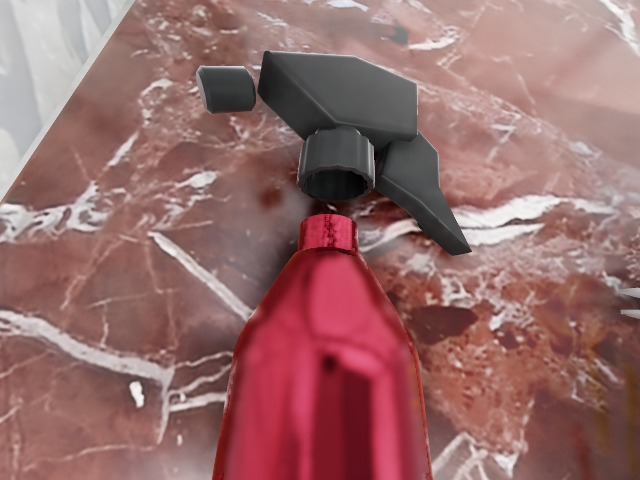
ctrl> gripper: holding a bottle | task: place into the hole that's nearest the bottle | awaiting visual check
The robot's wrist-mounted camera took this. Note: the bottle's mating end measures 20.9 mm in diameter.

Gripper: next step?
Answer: Tilt the bottle's tail end 9° away from the viewer, pivoting on its leading end. Shift the bottle 1.9 mm to the right and 5.5 mm toward the viewer. Then guide it straight in.
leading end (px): (328, 228)
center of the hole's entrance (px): (335, 186)
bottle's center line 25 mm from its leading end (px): (326, 298)
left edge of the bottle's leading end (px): (299, 228)
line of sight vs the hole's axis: 62°
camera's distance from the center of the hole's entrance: 8.8 cm
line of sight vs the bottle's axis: 63°
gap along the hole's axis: 14.0 mm
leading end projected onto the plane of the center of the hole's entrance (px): (330, 193)
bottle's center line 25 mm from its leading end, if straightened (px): (325, 299)
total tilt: 9°
